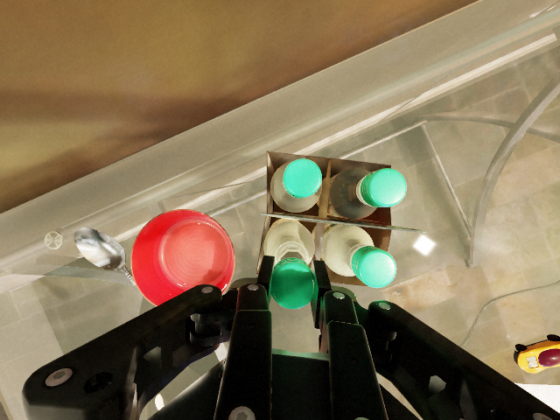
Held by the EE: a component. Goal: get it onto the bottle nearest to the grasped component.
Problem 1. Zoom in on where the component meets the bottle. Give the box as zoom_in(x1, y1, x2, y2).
zoom_in(240, 220, 340, 320)
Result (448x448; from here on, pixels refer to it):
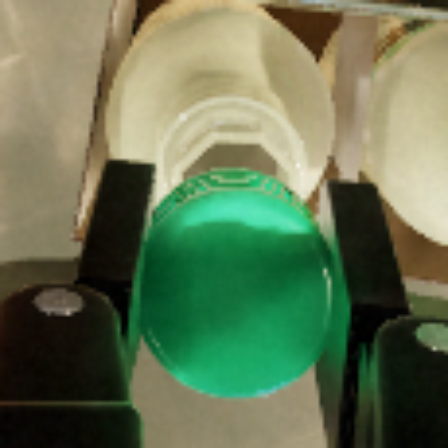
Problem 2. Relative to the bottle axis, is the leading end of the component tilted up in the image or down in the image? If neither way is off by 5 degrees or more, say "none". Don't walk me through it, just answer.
none
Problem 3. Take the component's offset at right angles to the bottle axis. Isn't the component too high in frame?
No
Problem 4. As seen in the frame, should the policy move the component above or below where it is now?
Above
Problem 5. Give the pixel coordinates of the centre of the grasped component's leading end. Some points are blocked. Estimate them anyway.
(231, 260)
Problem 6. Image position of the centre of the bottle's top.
(235, 196)
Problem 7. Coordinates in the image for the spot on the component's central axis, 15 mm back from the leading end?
(236, 291)
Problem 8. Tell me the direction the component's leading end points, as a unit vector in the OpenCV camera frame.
[0.01, 0.02, 1.00]
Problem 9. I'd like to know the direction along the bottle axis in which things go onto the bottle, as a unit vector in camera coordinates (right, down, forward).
[0.00, -0.01, 1.00]
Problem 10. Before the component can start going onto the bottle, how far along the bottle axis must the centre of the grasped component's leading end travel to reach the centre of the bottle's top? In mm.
Can't tell exactly when looking along the axis: probably 6 to 24 mm. A side view would help.
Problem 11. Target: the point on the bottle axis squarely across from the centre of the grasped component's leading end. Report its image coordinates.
(240, 218)
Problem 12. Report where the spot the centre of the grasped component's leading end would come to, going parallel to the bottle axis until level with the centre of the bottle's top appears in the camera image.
(227, 235)
